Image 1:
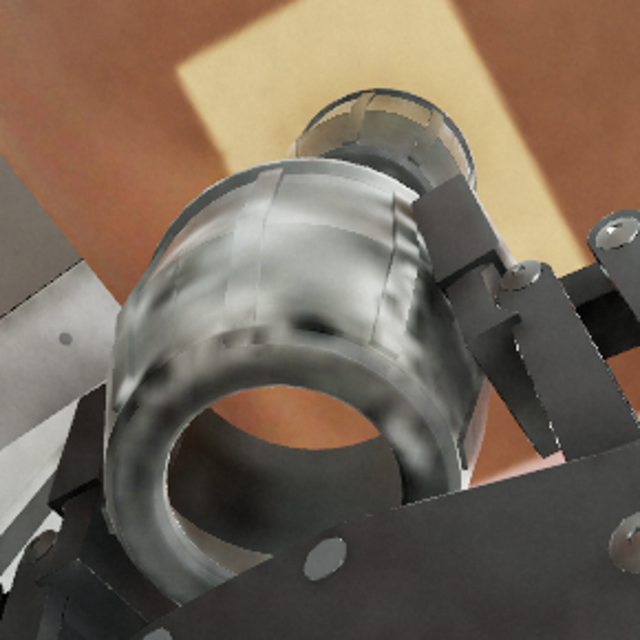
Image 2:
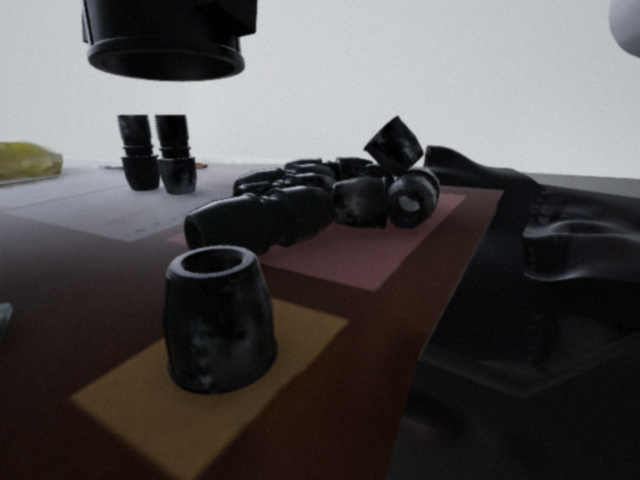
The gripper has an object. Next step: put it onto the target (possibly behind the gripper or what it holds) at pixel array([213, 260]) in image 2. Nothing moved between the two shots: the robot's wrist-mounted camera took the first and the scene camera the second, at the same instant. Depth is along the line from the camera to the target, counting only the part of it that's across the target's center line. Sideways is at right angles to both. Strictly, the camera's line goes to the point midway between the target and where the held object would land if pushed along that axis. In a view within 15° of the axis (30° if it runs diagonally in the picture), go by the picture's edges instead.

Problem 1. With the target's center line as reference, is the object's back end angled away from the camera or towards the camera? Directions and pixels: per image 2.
Away
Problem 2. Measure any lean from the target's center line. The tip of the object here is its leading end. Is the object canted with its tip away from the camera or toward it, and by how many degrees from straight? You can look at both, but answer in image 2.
Tip toward the camera, 6.0°
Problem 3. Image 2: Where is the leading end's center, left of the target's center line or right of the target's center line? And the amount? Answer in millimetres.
Left, 5.4 mm
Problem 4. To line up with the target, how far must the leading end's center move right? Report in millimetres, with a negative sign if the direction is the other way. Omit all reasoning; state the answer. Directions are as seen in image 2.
5.4
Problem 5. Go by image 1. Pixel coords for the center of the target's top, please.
(360, 229)
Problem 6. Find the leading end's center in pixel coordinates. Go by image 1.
(312, 322)
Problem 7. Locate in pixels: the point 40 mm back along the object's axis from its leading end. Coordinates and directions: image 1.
(287, 468)
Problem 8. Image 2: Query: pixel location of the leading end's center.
(172, 68)
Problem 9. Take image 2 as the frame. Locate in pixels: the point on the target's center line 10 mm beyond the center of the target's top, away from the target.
(210, 236)
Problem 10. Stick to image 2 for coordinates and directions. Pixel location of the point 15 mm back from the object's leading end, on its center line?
(165, 16)
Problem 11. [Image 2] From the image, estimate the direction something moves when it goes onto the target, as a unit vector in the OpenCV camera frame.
[0.01, 0.94, 0.35]
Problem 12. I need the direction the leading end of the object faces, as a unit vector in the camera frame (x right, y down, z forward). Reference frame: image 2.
[0.04, 0.97, 0.25]
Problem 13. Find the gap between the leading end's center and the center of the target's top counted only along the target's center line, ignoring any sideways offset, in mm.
68.7 mm
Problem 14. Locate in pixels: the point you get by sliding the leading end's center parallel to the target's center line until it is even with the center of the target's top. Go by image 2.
(199, 261)
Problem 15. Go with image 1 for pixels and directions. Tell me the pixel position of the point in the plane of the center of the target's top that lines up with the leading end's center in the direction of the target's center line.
(369, 205)
